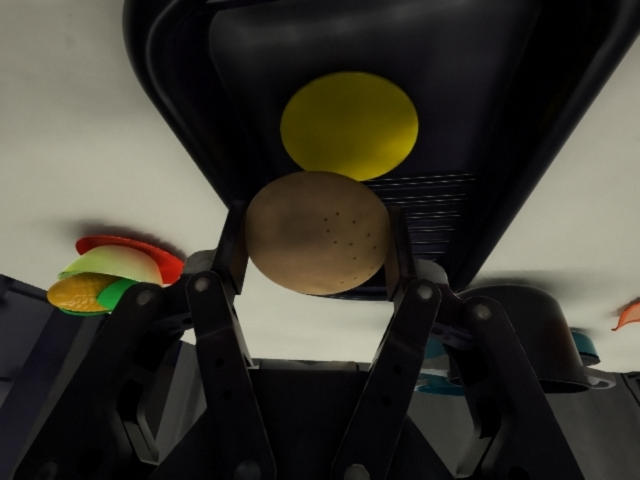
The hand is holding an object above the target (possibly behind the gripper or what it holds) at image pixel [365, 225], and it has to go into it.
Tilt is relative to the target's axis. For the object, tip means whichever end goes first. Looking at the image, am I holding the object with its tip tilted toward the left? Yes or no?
Yes
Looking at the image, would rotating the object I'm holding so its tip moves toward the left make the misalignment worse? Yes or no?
Yes
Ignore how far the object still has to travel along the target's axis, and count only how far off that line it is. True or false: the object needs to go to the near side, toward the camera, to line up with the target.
False
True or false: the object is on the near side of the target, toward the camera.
True
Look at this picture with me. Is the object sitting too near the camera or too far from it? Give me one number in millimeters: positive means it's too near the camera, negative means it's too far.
+18.6 mm
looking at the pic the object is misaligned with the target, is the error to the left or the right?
to the left
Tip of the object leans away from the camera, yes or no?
Yes
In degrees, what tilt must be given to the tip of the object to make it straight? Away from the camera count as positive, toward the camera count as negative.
-15°
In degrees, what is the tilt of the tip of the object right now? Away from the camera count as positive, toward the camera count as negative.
+15°
